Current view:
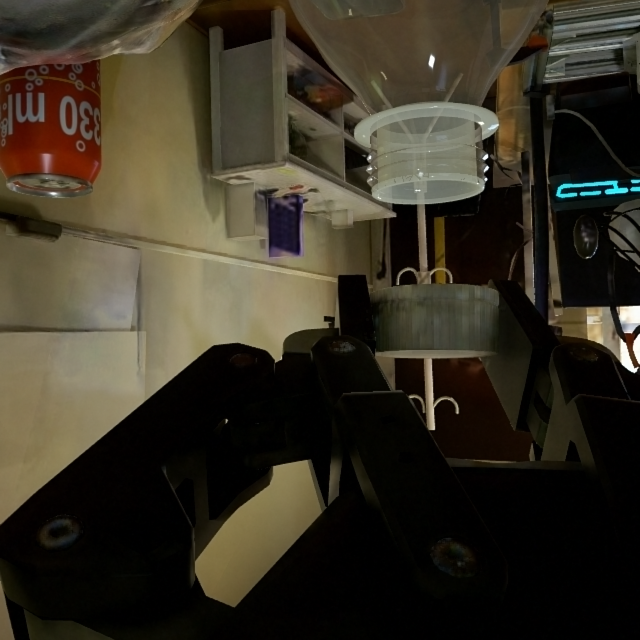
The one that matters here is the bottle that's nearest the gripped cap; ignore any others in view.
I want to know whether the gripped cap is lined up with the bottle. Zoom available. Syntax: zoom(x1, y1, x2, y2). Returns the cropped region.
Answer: zoom(260, 60, 570, 370)
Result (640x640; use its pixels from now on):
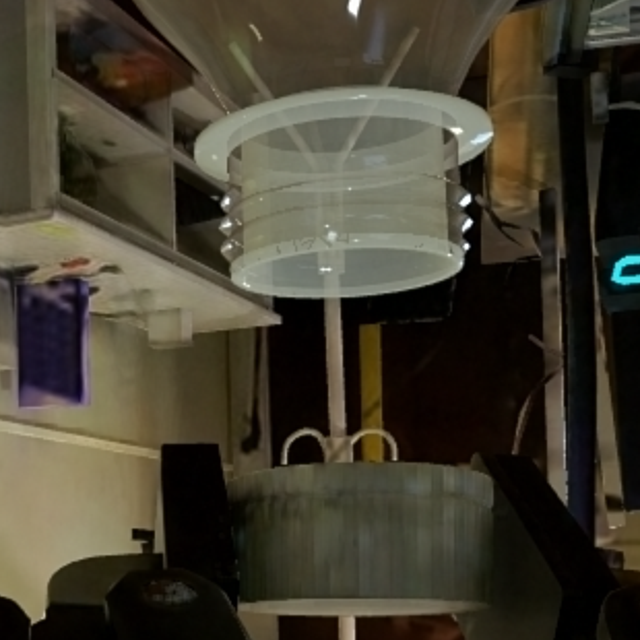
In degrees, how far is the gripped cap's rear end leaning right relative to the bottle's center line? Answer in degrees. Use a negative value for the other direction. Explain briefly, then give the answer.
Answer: Leading end at (357, 483)
10 mm back along its center line: (358, 568)
If it were straight, that would be at (359, 569)
The difference has a component of 1.7 px left
At about 8.79 px/mm, that's 1.7 / 8.79 = 0.2 mm
Its rear end leans asin(0.2 / 10) = 1° that way, so its leading end points right
=> -1
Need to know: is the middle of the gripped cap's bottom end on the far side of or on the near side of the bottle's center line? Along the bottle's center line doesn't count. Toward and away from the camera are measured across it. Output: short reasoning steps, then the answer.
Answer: Leading end at (357, 483), bottle at (345, 274)
Gap along the axis ≈ 22.1 mm
Pushed straight on, it lands at (350, 293)
Its miss has a component of 19.5 px to the far side
Scale that way ≈ 1.85 px/mm
Offset = 19.5 / 1.85 = 10.5 mm
=> Far side
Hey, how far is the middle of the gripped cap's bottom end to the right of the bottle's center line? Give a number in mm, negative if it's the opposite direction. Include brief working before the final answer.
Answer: Leading end at (357, 483), bottle at (345, 274)
Gap along the axis ≈ 22.1 mm
Pushed straight on, it lands at (350, 293)
Its miss has a component of 4.6 px right
Scale that way ≈ 9.0 px/mm
Offset = 4.6 / 9.0 = 0.5 mm
=> 0.5
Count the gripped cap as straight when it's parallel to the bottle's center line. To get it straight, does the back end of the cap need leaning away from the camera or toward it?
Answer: Away from the camera
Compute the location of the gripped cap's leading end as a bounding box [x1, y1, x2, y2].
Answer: [225, 459, 492, 502]
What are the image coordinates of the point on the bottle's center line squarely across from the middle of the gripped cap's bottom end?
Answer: (352, 476)
